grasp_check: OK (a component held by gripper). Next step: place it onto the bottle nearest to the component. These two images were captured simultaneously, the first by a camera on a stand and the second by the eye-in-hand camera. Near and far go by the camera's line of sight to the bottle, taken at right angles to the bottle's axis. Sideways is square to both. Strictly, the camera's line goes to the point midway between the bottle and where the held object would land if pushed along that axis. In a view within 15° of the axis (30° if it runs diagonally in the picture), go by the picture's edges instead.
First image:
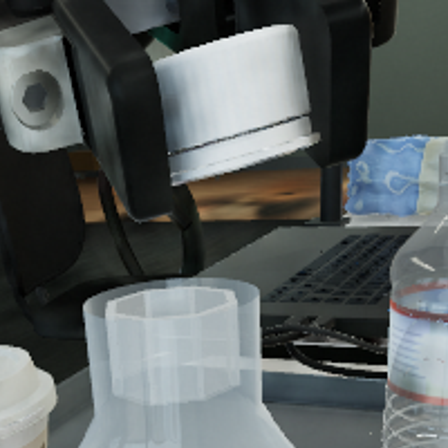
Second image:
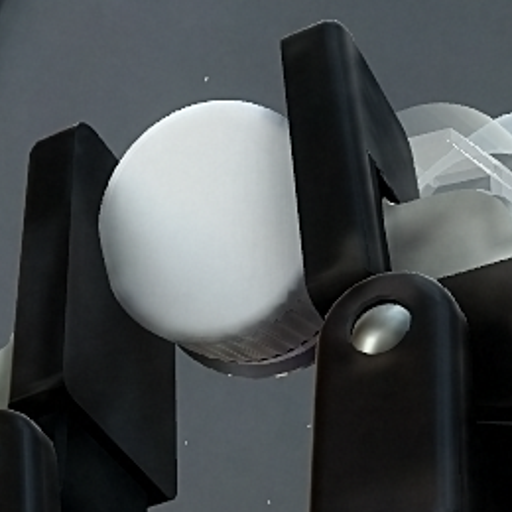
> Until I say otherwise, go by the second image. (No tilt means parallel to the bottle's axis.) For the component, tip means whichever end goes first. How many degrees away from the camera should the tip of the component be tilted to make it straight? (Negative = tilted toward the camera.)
-10.4°

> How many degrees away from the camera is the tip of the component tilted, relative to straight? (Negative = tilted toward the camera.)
10.4°

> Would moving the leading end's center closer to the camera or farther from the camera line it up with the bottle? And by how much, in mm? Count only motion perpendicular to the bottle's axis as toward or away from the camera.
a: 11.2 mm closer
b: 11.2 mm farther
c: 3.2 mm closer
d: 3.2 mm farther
c

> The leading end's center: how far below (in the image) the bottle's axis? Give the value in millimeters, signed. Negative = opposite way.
13.4

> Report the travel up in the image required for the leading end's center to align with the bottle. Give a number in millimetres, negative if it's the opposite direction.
13.4
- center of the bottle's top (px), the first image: [170, 302]
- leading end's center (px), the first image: [232, 166]
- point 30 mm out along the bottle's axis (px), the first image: [156, 87]
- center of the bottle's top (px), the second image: [422, 213]
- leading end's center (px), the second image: [265, 255]
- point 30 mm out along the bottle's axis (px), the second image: [294, 124]
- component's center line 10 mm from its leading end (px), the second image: [230, 233]
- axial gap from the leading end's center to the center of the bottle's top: 17.8 mm
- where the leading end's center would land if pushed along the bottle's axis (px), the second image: [342, 297]
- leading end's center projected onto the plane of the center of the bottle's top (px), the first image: [236, 283]

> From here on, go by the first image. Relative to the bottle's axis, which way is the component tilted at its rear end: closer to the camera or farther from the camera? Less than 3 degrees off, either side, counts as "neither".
farther

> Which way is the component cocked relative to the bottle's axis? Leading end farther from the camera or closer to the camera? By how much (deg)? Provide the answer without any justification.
4.0 degrees closer
